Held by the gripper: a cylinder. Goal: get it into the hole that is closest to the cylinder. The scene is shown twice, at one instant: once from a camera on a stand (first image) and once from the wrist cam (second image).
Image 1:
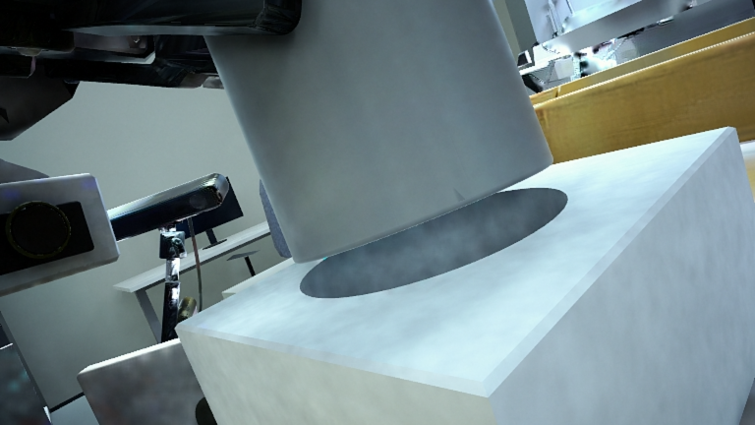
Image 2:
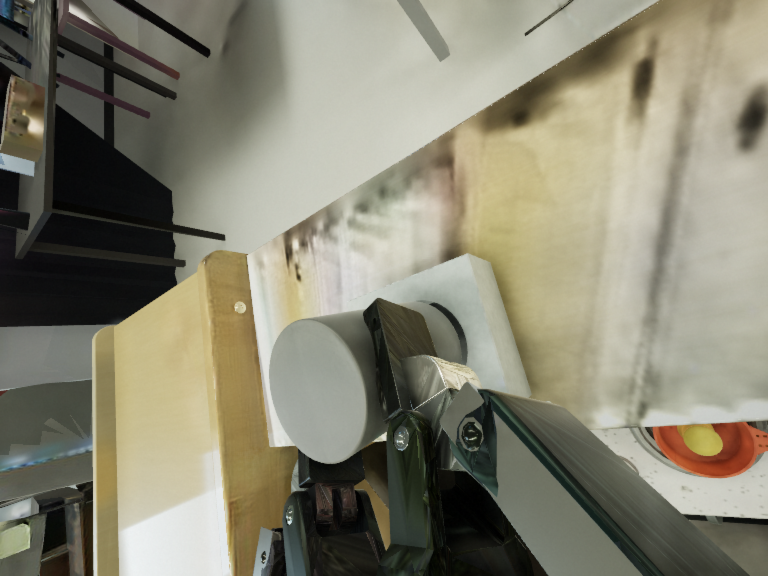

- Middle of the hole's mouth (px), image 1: (427, 235)
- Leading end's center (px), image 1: (421, 213)
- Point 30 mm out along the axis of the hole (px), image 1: (362, 54)
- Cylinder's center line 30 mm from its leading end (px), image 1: (352, 38)
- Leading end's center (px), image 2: (416, 348)
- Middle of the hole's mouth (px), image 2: (421, 348)
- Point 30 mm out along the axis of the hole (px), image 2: (383, 354)
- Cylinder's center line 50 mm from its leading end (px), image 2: (338, 380)
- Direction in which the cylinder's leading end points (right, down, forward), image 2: [0.59, -0.05, 0.80]
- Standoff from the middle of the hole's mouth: 3.8 mm
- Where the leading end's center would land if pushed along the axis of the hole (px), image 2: (420, 348)
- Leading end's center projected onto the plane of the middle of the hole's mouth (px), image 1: (428, 234)
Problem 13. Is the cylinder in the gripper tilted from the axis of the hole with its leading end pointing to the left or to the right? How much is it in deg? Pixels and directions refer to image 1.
Right, 2.0°
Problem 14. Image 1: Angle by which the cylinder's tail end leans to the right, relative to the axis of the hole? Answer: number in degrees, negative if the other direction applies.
-2.0
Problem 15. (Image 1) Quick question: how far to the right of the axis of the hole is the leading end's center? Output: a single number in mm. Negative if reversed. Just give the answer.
0.3
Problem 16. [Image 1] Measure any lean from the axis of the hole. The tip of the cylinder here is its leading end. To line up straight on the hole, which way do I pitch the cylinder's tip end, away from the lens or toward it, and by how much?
Away from the lens, 6.6°
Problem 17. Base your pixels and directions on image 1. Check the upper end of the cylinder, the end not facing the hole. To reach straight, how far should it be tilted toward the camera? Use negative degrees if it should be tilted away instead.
6.6°
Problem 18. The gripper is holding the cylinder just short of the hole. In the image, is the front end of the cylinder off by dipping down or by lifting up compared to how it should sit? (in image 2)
up
